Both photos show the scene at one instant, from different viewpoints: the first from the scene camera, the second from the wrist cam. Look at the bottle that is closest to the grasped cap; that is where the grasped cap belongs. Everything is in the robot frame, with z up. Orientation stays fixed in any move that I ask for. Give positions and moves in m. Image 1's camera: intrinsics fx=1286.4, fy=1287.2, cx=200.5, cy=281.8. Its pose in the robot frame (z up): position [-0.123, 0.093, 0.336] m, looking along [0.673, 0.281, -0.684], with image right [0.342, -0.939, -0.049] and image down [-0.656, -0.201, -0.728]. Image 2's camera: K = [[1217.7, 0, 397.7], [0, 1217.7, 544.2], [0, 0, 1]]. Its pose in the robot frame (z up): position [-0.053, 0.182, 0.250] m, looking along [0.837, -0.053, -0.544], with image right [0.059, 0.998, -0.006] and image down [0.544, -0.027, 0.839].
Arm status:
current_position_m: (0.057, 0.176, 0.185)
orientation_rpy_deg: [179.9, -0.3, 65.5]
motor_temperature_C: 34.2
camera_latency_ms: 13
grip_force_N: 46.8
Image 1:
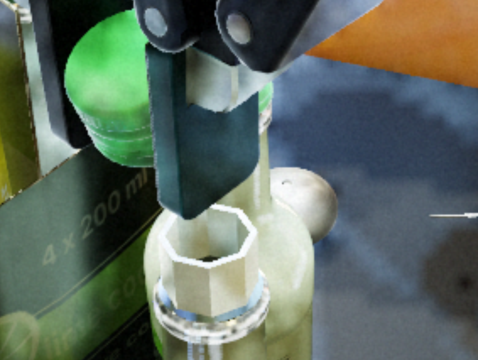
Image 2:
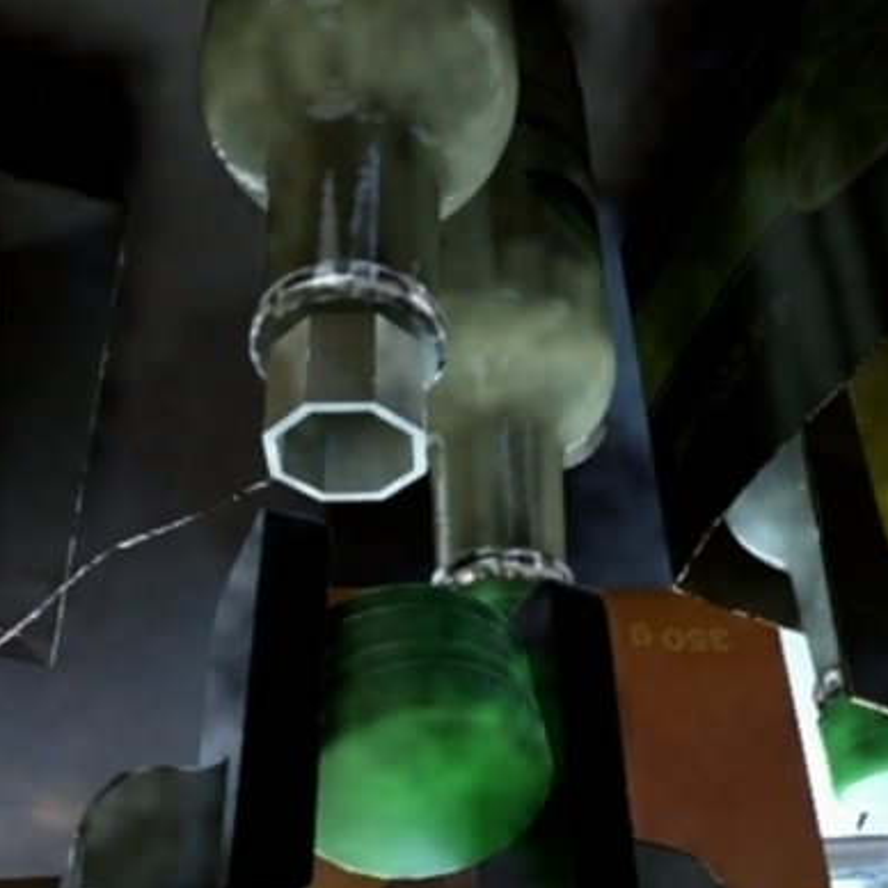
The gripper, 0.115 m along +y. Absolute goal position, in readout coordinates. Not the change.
(0.057, 0.291, 0.185)
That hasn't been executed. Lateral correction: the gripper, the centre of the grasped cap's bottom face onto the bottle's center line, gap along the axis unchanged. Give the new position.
(0.061, 0.169, 0.185)
